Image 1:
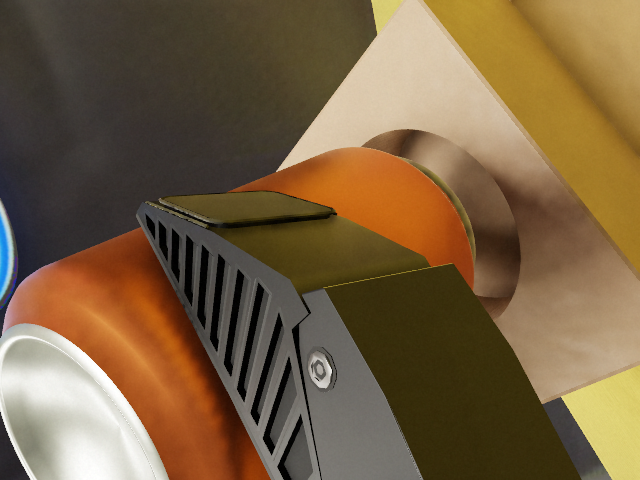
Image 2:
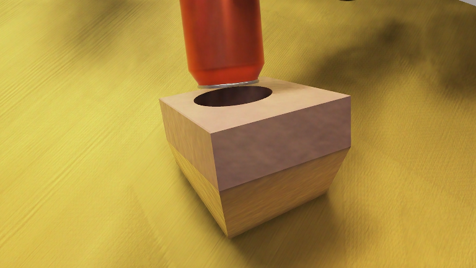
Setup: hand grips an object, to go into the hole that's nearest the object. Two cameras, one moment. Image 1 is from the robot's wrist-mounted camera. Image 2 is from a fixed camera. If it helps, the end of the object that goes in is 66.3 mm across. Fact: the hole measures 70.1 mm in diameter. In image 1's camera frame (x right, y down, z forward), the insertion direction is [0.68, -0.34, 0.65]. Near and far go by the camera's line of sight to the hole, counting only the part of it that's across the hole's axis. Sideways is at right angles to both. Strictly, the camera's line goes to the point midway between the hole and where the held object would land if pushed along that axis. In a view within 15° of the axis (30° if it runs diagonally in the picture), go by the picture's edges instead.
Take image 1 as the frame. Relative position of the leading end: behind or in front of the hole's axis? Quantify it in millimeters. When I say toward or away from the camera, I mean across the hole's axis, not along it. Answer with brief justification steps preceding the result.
Image 1: leading end at (393,239), hole at (418,237)
Image 2: leading end at (228,85), hole at (232,95)
Let g be the gap along the axis, d the offset away from image 1's camera, and s the offset downward in image 1
s ≈ -3.2 mm
In image 1 it looks 7.0 mm out along the axis: 0.66 g + 0.75 d + 0.01 s = 7.0
In image 2 it looks 9.2 mm out along the axis: 0.97 g - 0.22 d + 0.06 s = 9.2
Solving: g = 9.8 mm, d = 0.7 mm
Answer: behind, 0.7 mm
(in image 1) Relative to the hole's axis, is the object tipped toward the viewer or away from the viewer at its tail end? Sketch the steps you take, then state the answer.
Leading end at (393,239)
50 mm back along its center line: (297,305)
If it were straight, that would be at (277,304)
The difference has a component of 15.1 px toward the viewer
At about 2.25 px/mm, that's 15.1 / 2.25 = 6.7 mm
Its tail end leans asin(6.7 / 50) = 8° that way, so its leading end points away from the viewer
Answer: toward
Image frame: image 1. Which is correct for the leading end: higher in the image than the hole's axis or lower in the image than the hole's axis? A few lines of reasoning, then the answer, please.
Leading end at (393,239), hole at (418,237)
Gap along the axis ≈ 9.8 mm
Pushed straight in, it lands at (412,229)
Its miss has a component of 9.9 px toward the top of the picture
Scale that way ≈ 3.12 px/mm
Offset = 9.9 / 3.12 = 3.2 mm
Answer: higher
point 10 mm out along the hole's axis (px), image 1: (399,248)
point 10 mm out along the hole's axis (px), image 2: (231,84)
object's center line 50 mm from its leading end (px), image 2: (222,25)
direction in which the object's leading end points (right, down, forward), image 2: [0.10, 0.97, 0.20]
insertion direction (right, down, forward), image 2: [0.11, 0.93, 0.34]
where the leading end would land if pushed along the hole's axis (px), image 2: (229,96)
